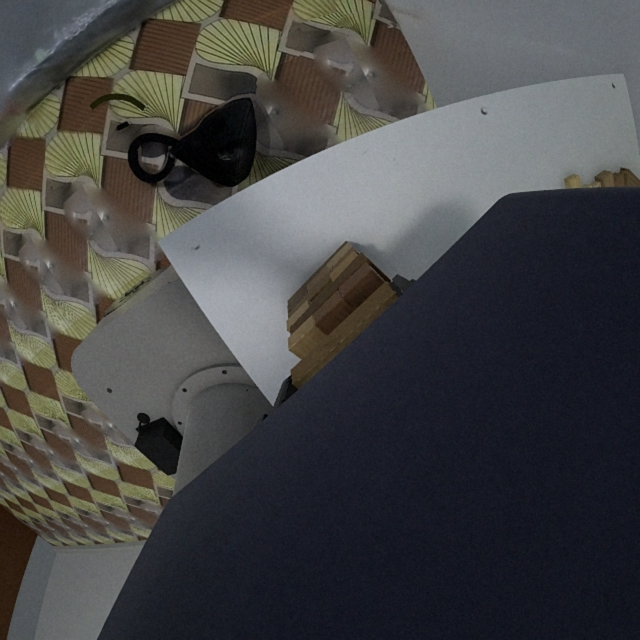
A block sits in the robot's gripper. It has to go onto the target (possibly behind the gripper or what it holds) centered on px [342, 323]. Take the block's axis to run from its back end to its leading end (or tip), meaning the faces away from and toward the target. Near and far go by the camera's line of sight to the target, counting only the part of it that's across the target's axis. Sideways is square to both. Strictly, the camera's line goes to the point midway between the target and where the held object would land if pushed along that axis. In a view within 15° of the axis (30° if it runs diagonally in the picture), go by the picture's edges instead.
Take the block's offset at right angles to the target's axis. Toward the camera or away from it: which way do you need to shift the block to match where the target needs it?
Away
